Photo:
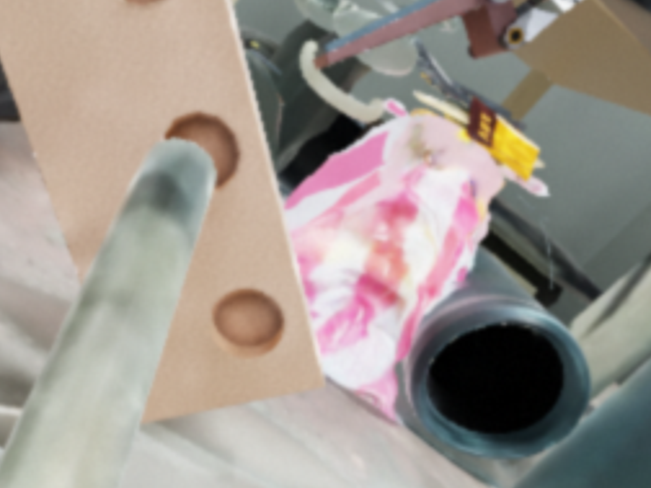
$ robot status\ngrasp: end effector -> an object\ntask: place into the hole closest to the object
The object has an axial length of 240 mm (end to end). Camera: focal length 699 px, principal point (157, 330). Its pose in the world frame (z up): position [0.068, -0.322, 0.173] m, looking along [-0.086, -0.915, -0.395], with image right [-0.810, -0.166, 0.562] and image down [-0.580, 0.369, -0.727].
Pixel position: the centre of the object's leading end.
(180, 169)
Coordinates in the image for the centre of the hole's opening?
(198, 155)
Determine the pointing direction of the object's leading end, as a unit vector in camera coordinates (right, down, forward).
[0.26, -0.71, 0.66]
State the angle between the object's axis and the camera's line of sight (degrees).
36
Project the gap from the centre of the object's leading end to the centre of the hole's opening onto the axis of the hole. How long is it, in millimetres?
Unclear from nearly end-on: about 7 to 38 mm. A look from the side would help.
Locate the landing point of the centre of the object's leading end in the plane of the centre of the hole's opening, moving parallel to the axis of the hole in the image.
(191, 157)
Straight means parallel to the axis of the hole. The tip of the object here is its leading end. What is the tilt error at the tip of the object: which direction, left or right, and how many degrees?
Right, 7°
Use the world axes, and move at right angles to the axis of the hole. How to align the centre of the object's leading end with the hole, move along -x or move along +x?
-x
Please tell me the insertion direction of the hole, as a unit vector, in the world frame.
[0.00, -1.00, 0.00]
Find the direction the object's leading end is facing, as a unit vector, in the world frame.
[0.14, -0.91, 0.40]
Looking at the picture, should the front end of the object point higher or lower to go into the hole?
lower
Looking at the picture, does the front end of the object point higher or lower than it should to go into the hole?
higher
